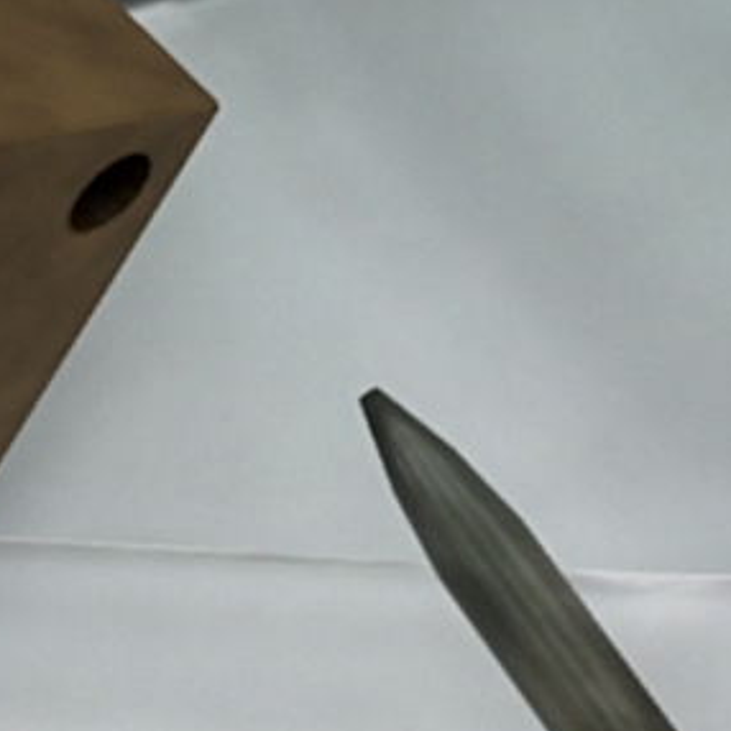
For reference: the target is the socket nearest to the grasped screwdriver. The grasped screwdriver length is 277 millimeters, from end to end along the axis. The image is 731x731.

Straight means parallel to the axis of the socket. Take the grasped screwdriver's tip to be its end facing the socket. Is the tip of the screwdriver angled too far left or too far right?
Too far right
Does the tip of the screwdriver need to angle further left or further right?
Further left
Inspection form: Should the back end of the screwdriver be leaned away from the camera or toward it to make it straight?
The back end should be leaned 4° toward the camera.
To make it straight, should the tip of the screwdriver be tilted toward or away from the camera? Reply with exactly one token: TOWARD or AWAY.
AWAY
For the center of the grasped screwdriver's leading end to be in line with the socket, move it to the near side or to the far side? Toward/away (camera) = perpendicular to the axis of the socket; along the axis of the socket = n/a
Far side
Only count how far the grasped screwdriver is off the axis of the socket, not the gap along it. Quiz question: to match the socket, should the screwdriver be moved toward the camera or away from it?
Away from it
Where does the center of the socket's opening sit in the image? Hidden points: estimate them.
(110, 192)
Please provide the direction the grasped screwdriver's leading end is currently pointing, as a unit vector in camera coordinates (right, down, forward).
[-0.57, -0.79, 0.23]
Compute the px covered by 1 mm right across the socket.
14.8
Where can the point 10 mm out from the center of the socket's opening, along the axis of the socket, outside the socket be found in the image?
(206, 291)
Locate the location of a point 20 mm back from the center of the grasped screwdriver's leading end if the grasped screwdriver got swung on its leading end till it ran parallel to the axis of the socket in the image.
(592, 621)
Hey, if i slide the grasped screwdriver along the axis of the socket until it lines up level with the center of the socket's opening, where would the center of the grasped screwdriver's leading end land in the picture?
(120, 140)
